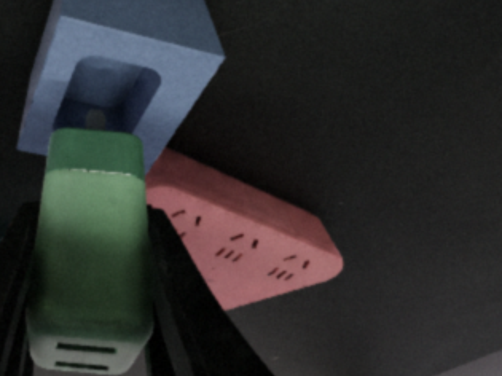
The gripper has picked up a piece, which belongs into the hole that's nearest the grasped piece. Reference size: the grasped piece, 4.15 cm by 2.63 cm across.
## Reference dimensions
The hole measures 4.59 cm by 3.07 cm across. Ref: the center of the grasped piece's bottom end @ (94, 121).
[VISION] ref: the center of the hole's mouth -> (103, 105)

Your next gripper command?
Tilt the piece's tail end 4 degrees to the near side, pivoting on its leading end. Turn it 13 degrees clockwise, as seen from its tail end. Move the piece 3.3 mm right and 5.1 mm to the far side. Then push it straight in.

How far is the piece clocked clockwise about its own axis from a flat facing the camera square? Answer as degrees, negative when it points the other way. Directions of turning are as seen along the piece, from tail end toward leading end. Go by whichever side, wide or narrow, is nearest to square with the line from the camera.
3

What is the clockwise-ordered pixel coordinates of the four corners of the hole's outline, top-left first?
(81, 51), (167, 72), (122, 150), (48, 134)

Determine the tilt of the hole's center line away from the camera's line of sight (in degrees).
49

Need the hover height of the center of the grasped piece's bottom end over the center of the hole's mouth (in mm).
11.4

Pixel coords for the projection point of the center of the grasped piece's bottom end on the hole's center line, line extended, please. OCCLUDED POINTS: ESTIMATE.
(104, 131)

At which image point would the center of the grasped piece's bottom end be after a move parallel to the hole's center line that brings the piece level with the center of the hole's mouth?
(94, 96)
